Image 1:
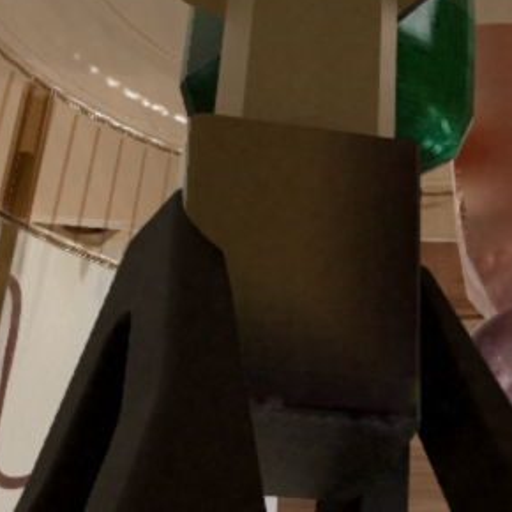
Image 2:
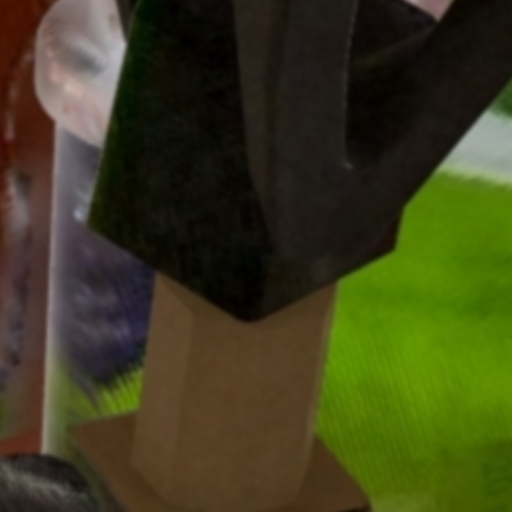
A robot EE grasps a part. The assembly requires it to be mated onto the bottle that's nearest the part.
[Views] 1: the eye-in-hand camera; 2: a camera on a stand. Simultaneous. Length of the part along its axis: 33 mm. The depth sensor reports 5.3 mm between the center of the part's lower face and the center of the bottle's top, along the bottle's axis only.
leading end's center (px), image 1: (285, 199)
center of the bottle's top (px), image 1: (302, 164)
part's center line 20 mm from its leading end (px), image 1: (279, 343)
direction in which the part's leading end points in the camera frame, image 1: [-0.01, -0.81, 0.58]
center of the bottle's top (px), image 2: (248, 275)
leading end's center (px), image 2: (242, 235)
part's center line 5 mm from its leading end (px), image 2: (249, 201)
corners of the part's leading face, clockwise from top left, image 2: (78, 222), (236, 149), (402, 247), (248, 326)
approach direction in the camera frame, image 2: [-0.13, 0.76, 0.63]
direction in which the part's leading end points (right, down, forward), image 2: [-0.19, 0.78, 0.59]
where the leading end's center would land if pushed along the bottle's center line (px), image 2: (236, 269)
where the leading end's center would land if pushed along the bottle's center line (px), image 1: (288, 163)
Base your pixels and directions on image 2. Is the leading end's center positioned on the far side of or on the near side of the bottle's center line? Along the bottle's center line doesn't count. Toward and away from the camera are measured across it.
far side
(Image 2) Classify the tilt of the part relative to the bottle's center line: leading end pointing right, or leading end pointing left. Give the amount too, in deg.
3 degrees left
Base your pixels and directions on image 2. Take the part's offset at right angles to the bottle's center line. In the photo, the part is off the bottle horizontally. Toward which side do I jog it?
The right side
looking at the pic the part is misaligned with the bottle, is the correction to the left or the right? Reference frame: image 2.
to the right
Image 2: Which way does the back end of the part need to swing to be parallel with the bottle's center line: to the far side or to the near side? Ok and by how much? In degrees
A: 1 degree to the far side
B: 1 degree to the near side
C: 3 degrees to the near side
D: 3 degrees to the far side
C
